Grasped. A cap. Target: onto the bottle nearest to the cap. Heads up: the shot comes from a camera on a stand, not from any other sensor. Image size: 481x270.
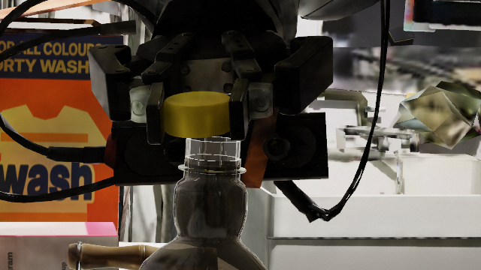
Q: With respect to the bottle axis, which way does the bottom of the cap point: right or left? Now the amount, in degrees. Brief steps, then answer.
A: Bottom at (198, 129)
10 mm back along its center line: (197, 110)
If it were straight, that would be at (199, 109)
The difference has a component of 1.8 px left
At about 1.97 px/mm, that's 1.8 / 1.97 = 0.9 mm
Its upper end leans asin(0.9 / 10) = 5° that way, so its bottom points right
=> Right, 5°
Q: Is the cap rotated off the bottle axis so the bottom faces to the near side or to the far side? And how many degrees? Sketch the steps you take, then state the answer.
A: If it were straight, the cap would be seen about 84° from end-on
It's seen about 75° from end-on
Its upper end leans 84 - 75 = 9° to the near side, so its bottom points to the far side
=> Far side, 9°
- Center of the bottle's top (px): (213, 139)
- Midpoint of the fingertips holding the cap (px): (194, 126)
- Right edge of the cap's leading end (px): (232, 127)
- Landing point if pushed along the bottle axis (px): (198, 139)
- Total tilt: 11°
